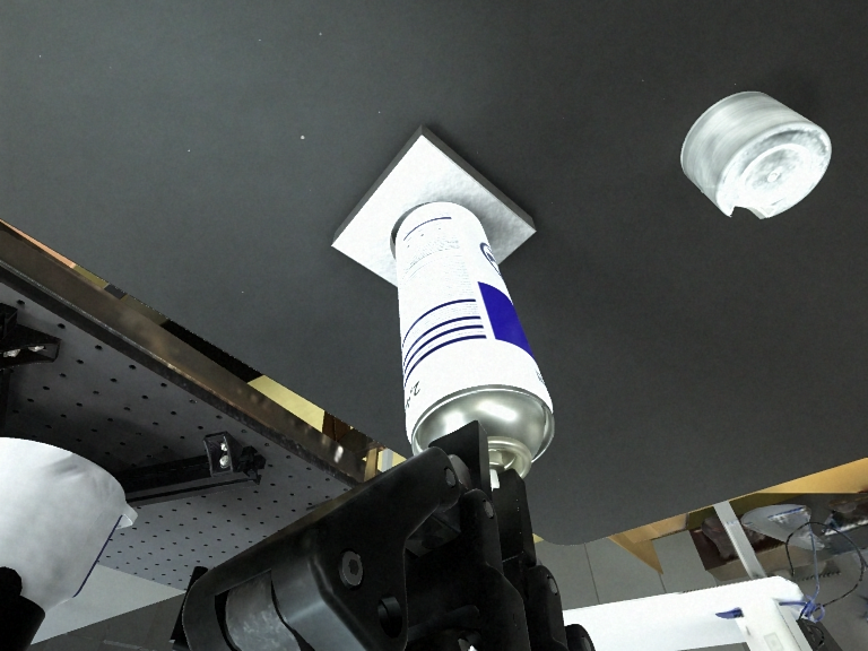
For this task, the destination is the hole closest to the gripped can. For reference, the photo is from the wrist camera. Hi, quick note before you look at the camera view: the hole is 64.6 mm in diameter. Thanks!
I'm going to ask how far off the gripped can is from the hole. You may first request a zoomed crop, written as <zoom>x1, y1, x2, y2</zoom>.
<zoom>260, 100, 640, 480</zoom>
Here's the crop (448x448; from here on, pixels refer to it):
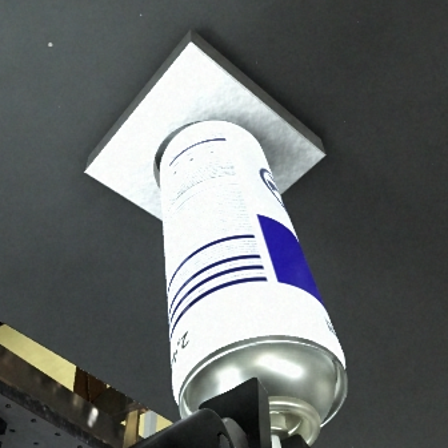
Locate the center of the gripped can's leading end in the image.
[212, 166]
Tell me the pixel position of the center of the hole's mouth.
[207, 170]
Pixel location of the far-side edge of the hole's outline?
[209, 213]
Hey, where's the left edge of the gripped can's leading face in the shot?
[161, 170]
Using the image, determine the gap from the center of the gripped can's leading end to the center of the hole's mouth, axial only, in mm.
5.1 mm
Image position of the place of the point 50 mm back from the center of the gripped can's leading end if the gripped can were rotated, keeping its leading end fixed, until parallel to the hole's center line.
[214, 220]
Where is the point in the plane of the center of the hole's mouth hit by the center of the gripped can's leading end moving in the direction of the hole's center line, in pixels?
[211, 162]
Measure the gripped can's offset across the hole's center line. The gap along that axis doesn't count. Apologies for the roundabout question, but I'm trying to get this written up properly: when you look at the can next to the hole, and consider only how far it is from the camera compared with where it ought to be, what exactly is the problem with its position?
It's too close to the camera
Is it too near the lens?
Yes
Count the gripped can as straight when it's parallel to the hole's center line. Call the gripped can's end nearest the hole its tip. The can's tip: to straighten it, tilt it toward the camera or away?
Toward, by 4.6°.
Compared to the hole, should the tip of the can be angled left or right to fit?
Right.
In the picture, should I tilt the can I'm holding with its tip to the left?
No
